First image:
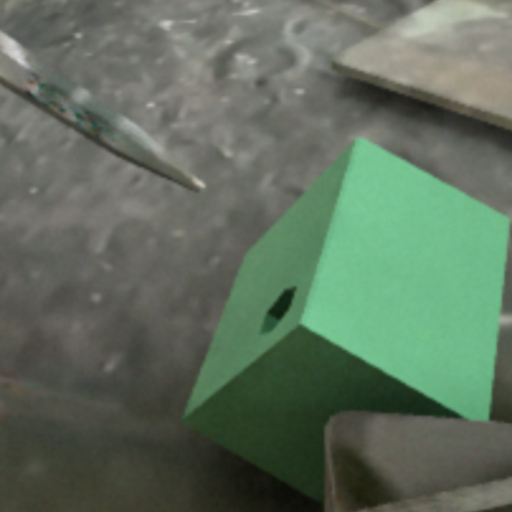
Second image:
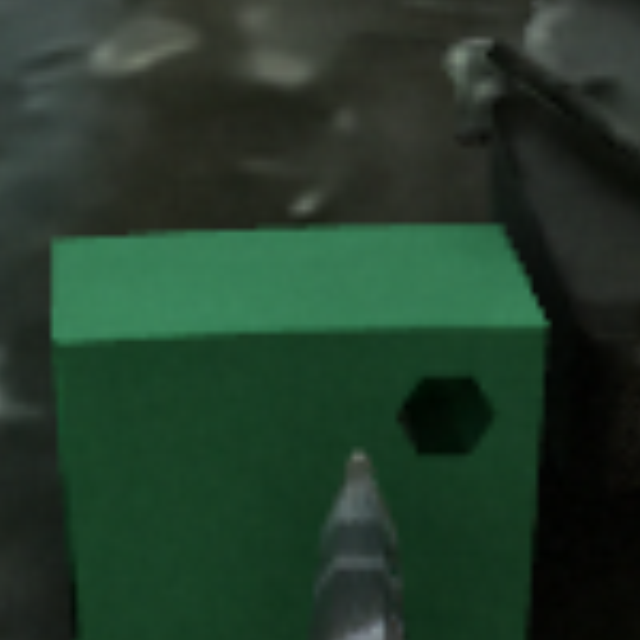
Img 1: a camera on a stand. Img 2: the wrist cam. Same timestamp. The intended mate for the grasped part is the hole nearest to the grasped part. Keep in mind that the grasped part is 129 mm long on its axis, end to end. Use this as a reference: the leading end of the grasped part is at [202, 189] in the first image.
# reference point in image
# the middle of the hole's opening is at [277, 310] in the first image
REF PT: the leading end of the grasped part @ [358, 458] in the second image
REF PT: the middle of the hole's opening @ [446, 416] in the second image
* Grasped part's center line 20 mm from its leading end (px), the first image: [77, 109]
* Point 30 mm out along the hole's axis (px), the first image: [77, 197]
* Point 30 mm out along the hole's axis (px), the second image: [505, 593]
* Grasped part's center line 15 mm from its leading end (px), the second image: [359, 554]
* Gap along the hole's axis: 16.2 mm
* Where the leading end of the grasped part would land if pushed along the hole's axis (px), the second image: [336, 373]
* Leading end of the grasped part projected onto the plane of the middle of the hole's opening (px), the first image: [310, 249]
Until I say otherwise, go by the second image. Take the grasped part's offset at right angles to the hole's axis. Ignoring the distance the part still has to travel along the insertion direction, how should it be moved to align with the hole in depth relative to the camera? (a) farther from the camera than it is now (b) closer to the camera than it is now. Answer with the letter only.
a
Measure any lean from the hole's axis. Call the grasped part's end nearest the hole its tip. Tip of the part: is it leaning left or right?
Right.
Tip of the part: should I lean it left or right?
Left.
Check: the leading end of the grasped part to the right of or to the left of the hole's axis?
Left
